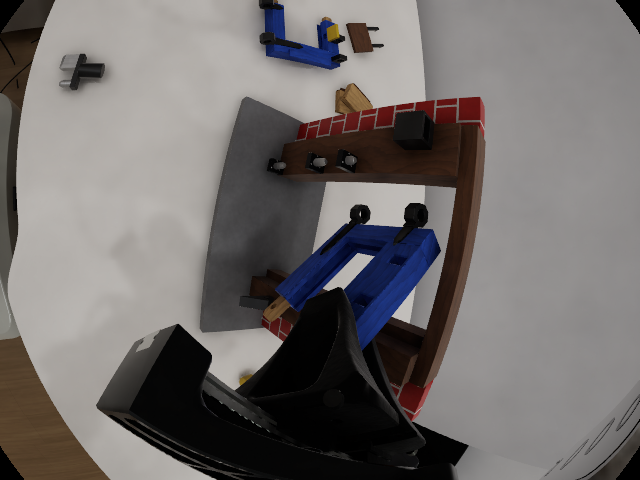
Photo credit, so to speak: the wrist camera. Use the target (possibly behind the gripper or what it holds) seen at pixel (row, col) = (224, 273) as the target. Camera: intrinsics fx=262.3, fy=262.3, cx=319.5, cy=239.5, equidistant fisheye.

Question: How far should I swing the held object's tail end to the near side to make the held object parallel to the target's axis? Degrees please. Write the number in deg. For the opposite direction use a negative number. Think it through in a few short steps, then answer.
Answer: If it were straight, the held object would be seen about 45° from end-on
It's seen about 31° from end-on
Its tail end leans 45 - 31 = 14° to the near side, so its leading end points to the far side
Final answer: -14

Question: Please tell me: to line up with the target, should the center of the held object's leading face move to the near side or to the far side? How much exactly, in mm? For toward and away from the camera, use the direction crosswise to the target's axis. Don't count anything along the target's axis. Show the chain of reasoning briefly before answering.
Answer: Leading end at [317, 262], target at [273, 224]
Gap along the axis ≈ 73.1 mm
Pushed straight on, it lands at [265, 244]
Its miss has a component of 1.4 px to the near side
Scale that way ≈ 0.87 px/mm
Offset = 1.4 / 0.87 = 1.6 mm
Final answer: 1.6 mm to the far side
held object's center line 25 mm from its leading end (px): [336, 268]
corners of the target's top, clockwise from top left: [246, 95], [335, 138], [299, 324], [202, 333]
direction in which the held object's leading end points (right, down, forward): [-0.50, -0.09, 0.86]
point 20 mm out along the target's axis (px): [285, 226]
